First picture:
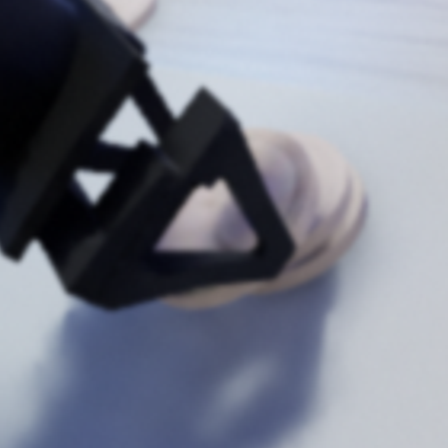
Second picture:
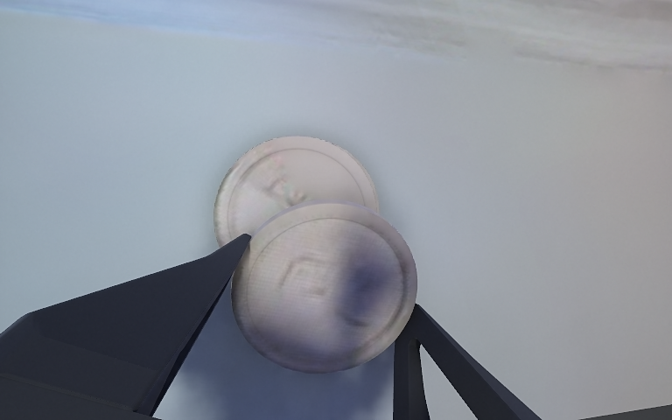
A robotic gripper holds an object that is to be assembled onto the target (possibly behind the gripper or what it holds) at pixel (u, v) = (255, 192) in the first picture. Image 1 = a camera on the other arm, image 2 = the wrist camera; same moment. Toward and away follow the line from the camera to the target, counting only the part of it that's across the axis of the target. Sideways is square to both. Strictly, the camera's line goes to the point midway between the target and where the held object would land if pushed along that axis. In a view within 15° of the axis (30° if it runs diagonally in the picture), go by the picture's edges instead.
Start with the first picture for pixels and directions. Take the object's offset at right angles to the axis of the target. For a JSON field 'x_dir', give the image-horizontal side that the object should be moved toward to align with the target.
right

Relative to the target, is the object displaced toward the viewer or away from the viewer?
Toward the viewer

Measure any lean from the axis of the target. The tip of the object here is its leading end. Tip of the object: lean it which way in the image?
Left

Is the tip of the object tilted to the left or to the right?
The tip is tilted to the right.

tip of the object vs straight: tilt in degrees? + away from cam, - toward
+3.2°

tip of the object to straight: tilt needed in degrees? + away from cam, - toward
-3.2°

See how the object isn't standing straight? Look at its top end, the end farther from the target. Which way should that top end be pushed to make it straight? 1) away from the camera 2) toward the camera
1
